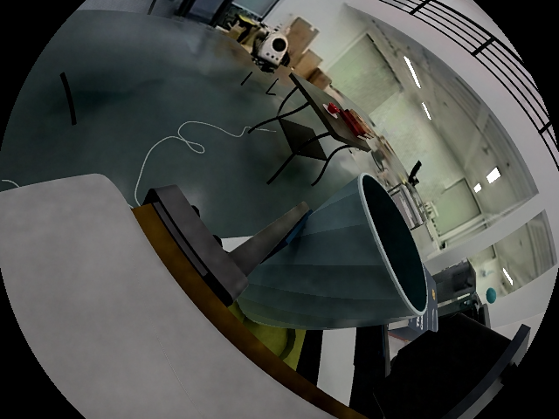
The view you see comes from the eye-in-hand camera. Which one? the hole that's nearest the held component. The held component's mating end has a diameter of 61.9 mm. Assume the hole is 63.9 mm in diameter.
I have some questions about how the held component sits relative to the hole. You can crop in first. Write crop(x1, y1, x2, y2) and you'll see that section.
crop(150, 99, 470, 419)
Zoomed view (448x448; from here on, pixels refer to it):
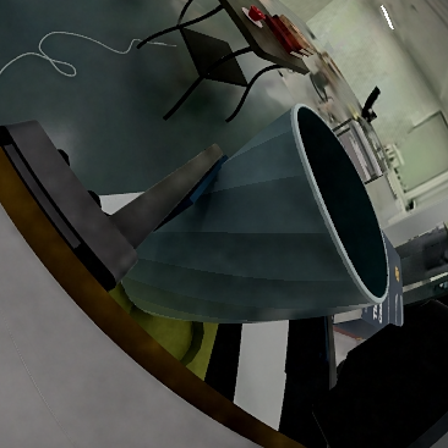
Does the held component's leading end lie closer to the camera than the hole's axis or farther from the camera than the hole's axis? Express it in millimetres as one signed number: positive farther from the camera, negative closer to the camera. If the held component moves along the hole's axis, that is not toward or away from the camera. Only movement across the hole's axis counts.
-11.4
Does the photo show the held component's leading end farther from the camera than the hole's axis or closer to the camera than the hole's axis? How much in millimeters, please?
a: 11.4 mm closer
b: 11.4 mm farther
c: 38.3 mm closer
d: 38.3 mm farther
a
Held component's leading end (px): (159,272)
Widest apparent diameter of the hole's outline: 86 px
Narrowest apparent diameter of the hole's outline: 77 px
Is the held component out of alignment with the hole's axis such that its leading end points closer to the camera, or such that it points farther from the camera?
Closer
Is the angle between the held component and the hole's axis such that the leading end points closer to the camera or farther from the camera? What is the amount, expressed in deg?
4° closer
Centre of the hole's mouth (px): (168,330)
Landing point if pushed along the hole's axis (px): (149,275)
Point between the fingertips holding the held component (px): (262,232)
